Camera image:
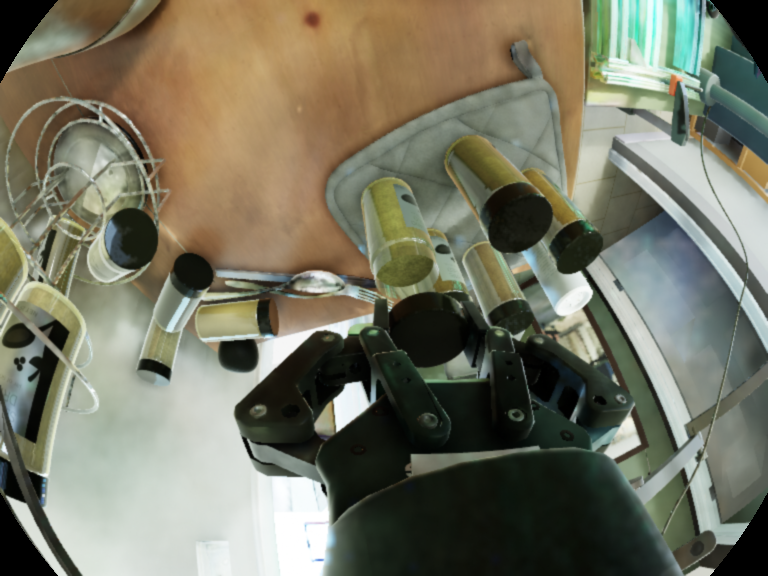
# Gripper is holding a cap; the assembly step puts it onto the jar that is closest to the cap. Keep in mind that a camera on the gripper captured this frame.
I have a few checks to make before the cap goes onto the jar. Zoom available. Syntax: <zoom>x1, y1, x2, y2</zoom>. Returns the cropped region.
<zoom>330, 220, 510, 400</zoom>
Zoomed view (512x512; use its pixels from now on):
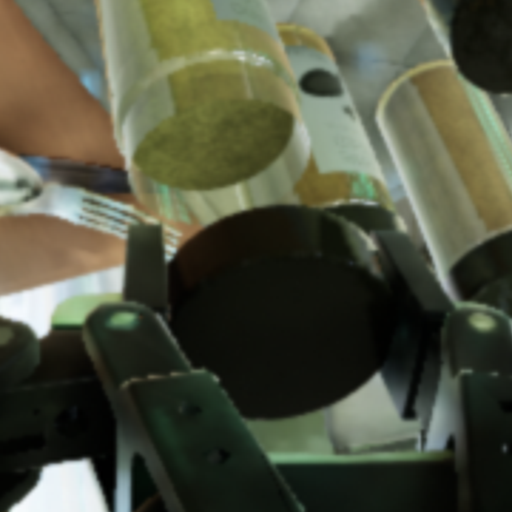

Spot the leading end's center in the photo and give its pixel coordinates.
(271,295)

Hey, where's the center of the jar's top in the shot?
(213,136)

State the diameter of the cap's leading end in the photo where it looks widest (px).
229 px

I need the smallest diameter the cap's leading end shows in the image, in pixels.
164 px

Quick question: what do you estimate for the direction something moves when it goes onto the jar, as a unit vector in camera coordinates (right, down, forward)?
[-0.13, -0.76, 0.64]

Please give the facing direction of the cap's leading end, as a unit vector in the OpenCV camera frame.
[-0.04, -0.59, 0.81]

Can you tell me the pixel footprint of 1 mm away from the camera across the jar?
3.0

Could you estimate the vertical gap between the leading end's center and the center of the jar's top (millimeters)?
42.9 mm

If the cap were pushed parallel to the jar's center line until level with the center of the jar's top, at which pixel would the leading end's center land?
(229,134)

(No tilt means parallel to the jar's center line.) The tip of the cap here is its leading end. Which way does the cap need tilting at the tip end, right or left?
Left

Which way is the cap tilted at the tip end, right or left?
Right

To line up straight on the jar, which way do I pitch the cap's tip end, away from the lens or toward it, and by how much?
Toward the lens, 15°

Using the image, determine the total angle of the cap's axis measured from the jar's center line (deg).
15°
